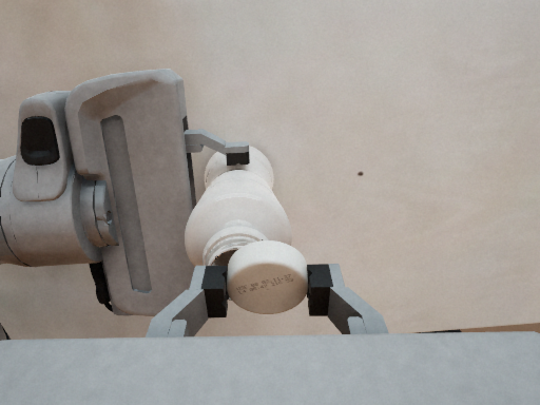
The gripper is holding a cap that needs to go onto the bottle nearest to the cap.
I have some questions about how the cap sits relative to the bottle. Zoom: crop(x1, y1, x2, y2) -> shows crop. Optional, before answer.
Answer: crop(150, 150, 350, 350)
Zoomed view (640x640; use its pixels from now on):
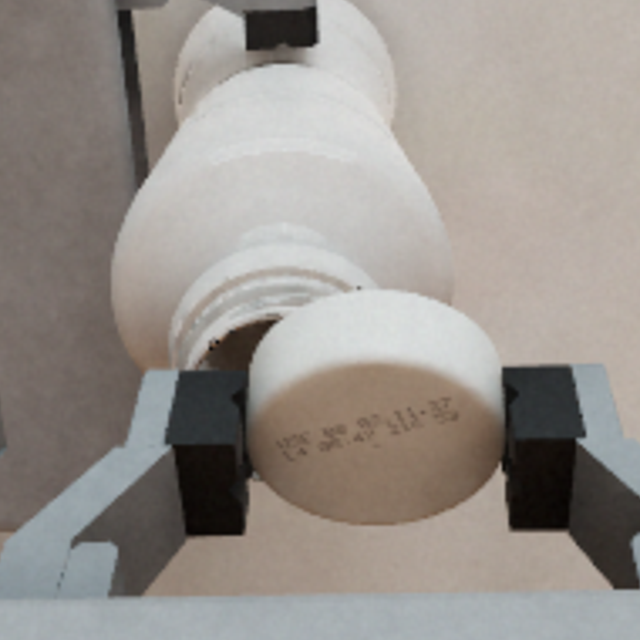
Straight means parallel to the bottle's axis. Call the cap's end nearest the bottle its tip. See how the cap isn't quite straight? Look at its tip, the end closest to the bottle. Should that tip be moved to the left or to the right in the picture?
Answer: Left
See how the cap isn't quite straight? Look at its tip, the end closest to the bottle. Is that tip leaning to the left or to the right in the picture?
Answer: Right
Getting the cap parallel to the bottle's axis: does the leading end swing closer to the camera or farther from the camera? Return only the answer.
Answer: farther
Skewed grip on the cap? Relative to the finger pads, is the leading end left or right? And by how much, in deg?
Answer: 0 degrees
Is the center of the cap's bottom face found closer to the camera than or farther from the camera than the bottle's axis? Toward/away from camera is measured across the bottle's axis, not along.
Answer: closer
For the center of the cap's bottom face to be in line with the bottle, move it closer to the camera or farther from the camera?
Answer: farther
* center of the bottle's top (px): (284, 401)
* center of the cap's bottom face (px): (376, 382)
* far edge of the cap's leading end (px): (380, 465)
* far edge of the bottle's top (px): (290, 486)
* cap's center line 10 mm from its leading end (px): (375, 432)
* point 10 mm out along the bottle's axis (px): (283, 436)
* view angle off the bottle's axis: 32 degrees
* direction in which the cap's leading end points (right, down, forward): [-0.01, -0.59, 0.81]
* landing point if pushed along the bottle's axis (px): (371, 349)
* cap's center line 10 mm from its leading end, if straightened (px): (380, 419)
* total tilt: 15 degrees
